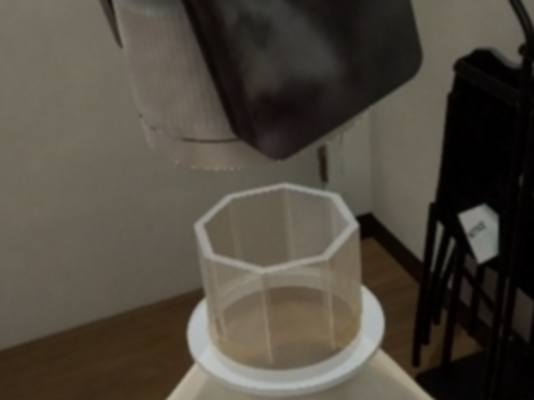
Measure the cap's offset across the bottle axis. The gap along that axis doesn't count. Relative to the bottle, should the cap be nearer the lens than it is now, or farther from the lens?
Farther

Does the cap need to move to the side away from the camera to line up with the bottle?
Yes

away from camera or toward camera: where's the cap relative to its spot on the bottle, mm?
toward camera, 9.6 mm

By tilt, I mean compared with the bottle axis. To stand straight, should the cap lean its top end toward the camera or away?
away

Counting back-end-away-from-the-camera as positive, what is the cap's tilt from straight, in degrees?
-4 degrees

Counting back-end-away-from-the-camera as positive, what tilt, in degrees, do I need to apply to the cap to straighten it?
4 degrees

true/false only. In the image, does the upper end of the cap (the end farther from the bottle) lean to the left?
true

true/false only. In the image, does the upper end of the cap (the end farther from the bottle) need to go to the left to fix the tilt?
false
